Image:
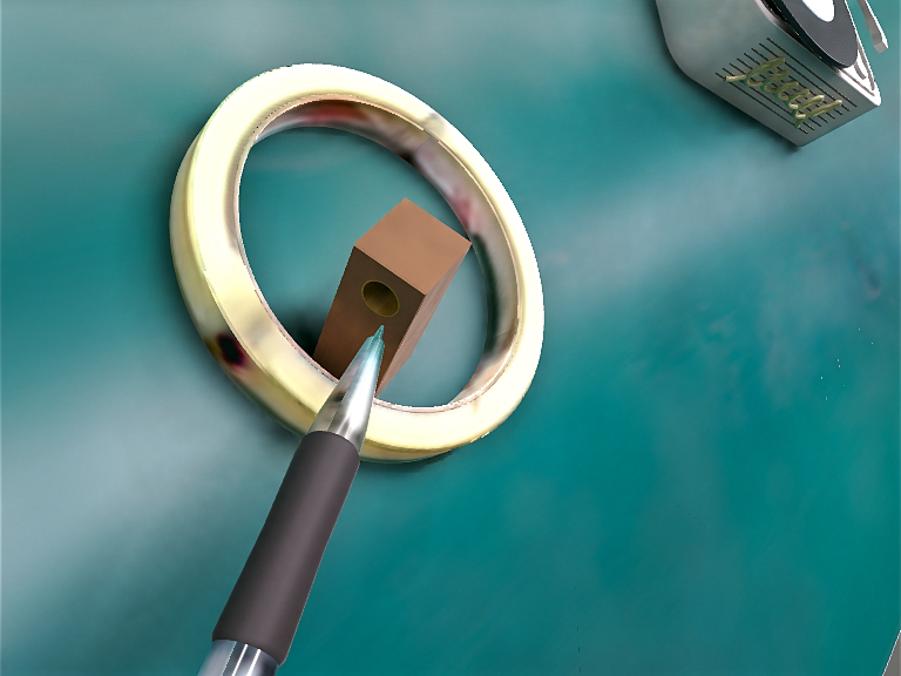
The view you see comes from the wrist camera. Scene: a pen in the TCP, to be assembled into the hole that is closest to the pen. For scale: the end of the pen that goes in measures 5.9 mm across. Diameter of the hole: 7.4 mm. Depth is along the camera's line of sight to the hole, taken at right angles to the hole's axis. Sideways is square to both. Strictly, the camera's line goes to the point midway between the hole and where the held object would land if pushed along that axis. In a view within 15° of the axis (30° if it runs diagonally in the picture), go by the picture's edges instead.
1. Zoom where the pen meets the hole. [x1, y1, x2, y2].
[280, 220, 540, 480]
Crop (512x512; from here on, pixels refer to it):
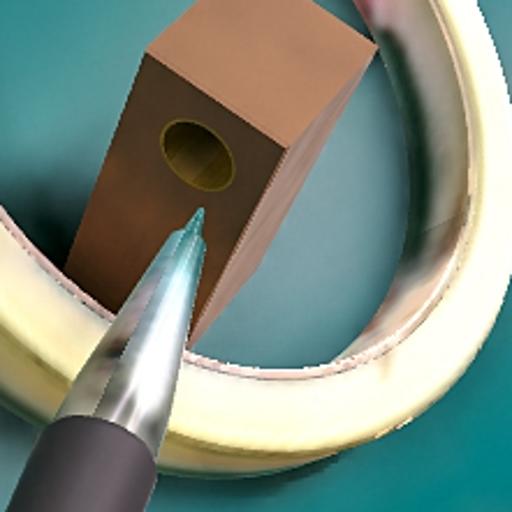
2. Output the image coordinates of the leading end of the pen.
(201, 210)
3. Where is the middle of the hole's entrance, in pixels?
(197, 155)
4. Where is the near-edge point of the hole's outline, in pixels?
(215, 135)
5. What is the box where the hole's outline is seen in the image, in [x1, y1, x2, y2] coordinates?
[163, 121, 232, 188]
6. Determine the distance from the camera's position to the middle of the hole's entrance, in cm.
13.6 cm
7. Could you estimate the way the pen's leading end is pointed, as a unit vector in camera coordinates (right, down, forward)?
[0.23, -0.71, 0.67]
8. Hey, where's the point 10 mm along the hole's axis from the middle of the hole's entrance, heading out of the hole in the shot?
(138, 217)
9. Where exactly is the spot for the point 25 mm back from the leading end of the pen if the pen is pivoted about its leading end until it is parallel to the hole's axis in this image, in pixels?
(30, 396)
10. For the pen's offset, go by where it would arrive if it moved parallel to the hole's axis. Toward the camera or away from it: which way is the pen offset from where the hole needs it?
Toward
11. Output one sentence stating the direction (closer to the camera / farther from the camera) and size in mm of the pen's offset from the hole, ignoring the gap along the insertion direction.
The pen is 3.5 mm closer to the camera.
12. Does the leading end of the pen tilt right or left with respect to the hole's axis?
Left
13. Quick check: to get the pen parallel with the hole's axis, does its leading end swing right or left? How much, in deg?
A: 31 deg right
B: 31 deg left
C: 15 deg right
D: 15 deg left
C
